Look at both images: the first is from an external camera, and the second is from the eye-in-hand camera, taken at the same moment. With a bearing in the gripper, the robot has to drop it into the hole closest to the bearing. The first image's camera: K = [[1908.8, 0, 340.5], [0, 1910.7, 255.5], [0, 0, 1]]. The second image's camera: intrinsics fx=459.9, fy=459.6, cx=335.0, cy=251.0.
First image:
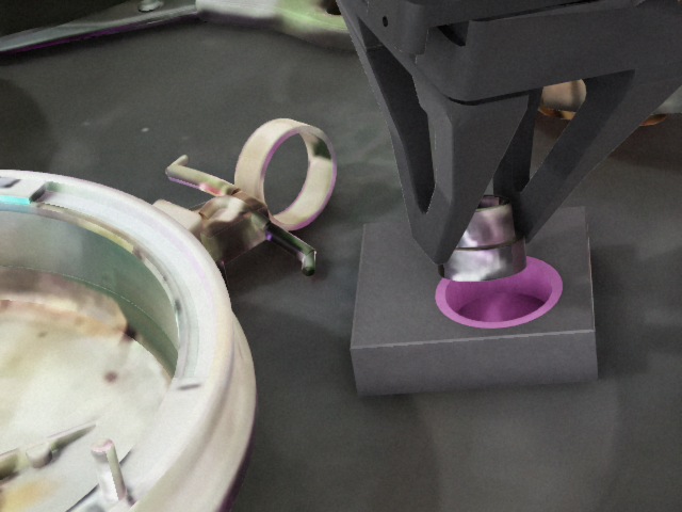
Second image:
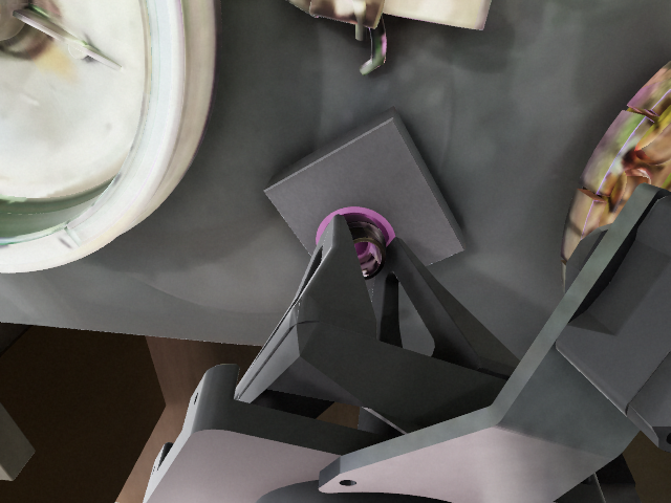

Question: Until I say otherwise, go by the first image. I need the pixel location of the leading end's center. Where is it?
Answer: (482, 269)

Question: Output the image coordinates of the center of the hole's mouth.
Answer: (498, 290)

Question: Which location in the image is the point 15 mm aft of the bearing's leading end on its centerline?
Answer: (477, 216)

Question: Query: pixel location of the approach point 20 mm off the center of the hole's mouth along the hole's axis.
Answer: (491, 229)

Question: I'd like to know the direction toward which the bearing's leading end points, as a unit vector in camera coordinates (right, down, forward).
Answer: [0.10, 0.96, 0.25]

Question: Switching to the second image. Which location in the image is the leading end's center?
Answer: (352, 242)

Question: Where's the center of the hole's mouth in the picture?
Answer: (355, 242)

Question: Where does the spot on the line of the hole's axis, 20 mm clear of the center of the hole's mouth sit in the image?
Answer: (351, 268)

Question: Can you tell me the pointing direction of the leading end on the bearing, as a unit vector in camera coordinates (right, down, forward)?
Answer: [-0.17, -0.37, 0.91]

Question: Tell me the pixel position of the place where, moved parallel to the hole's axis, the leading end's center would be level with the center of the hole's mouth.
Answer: (354, 234)

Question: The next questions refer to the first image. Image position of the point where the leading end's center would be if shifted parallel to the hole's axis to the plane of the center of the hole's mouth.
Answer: (484, 288)

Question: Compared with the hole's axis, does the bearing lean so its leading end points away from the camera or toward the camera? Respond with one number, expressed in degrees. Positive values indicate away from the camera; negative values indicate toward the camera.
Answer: -19

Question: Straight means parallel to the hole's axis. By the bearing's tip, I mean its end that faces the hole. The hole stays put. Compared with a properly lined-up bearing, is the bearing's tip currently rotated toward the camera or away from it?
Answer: The tip is rotated 19° toward the camera.

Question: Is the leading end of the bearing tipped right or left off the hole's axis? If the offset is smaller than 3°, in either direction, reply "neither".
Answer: neither

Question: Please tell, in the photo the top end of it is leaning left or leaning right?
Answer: right

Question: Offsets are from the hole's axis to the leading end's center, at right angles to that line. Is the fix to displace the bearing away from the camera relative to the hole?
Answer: No

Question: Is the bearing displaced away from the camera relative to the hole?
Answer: Yes

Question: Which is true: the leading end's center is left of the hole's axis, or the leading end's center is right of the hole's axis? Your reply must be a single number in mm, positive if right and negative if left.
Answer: -3.7

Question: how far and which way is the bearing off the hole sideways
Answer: 3.7 mm left

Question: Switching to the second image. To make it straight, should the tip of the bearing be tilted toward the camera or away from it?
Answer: The tip should be tilted 12° toward the camera.

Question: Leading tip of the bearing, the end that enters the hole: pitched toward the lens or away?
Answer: Away

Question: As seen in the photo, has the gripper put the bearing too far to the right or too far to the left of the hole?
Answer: It has put it too far to the left.

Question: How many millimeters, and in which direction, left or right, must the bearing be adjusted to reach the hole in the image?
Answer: 1.3 mm, right

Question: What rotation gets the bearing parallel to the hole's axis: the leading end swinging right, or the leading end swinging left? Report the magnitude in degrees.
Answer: right, 15°
